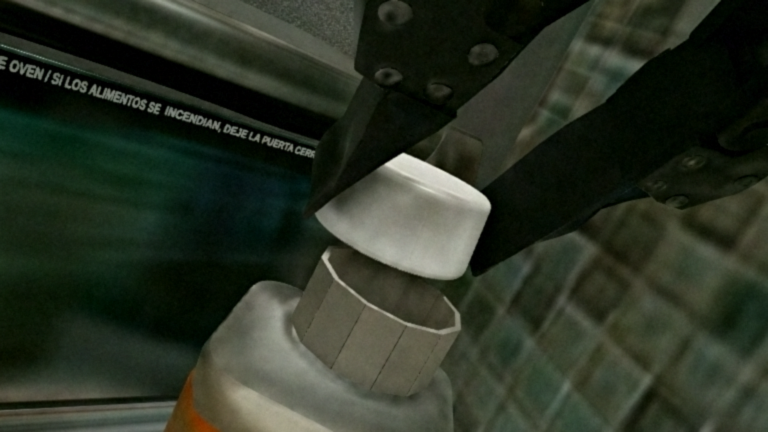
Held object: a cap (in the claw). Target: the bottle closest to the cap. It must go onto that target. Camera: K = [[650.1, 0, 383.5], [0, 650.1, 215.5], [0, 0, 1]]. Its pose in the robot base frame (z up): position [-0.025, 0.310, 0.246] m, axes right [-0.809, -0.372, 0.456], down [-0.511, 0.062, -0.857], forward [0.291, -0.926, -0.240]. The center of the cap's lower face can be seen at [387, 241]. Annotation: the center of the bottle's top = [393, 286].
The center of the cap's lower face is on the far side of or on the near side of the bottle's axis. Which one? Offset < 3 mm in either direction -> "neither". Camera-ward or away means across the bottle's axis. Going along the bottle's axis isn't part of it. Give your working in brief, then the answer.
Leading end at [387, 241], bottle at [393, 286]
Gap along the axis ≈ 4.4 mm
Pushed straight on, it lands at [380, 256]
Its miss has a component of 20.7 px to the far side
Scale that way ≈ 1.25 px/mm
Offset = 20.7 / 1.25 = 16.6 mm
Final answer: far side

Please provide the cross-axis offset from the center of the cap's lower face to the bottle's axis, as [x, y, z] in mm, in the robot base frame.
[-10.5, 14.3, 0.0]

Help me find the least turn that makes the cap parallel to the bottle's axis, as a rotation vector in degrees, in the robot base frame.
[0, -4, 0]

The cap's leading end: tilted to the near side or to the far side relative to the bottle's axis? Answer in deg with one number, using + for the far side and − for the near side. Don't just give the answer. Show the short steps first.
Leading end at [387, 241]
20 mm back along its center line: [419, 171]
If it were straight, that would be at [424, 174]
The difference has a component of 0.3 px to the far side
At about 0.63 px/mm, that's 0.3 / 0.63 = 0.5 mm
Its back end leans asin(0.5 / 20) = 1° that way, so its leading end points to the near side
Final answer: -1

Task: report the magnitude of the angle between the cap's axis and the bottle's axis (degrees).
4°
